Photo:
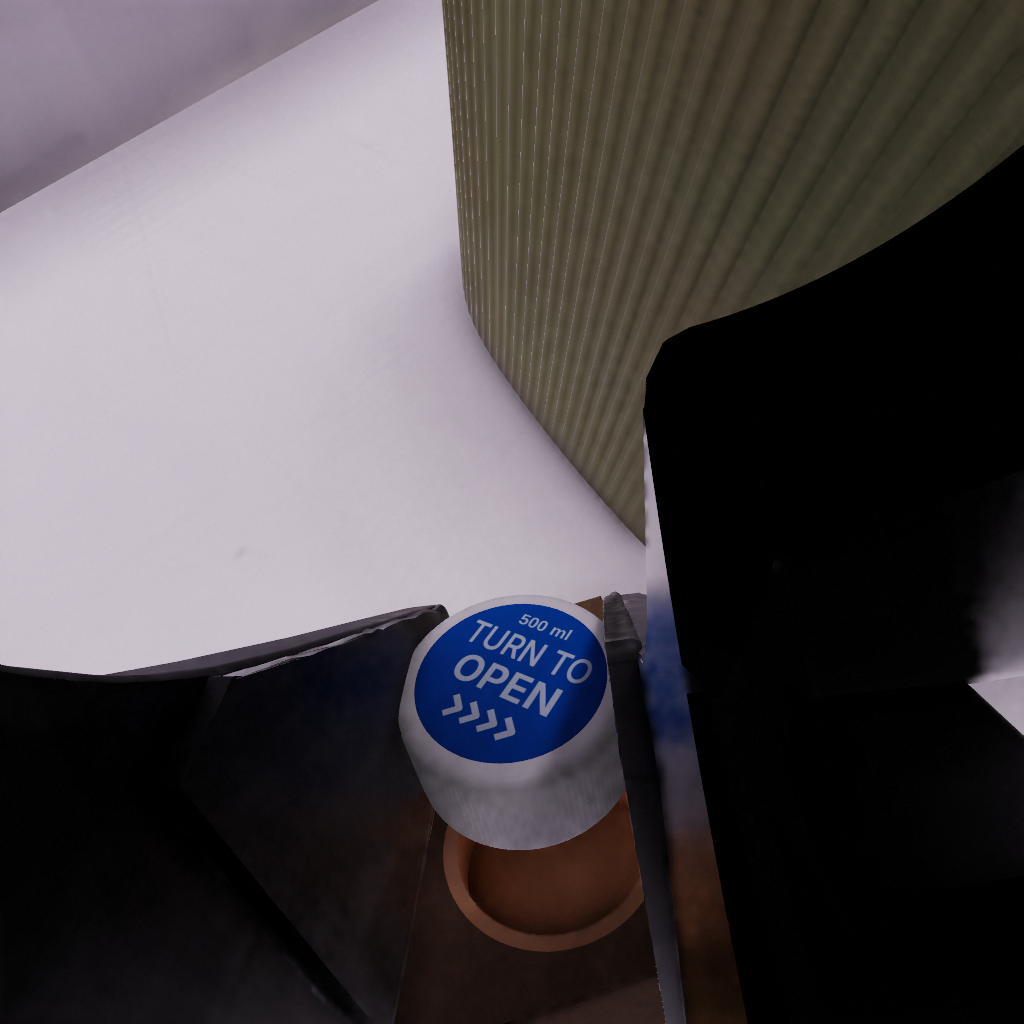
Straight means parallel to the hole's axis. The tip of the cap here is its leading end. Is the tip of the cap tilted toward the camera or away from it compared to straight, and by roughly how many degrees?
Away from the camera, 6°

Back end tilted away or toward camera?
toward

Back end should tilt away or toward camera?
away

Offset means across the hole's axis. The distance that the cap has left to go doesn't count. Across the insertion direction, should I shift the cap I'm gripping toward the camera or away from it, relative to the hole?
I should shift it away from the camera.

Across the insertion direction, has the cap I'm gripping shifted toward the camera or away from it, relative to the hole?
It has shifted toward the camera.

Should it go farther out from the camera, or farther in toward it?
Farther out from the camera, 5.0 mm.
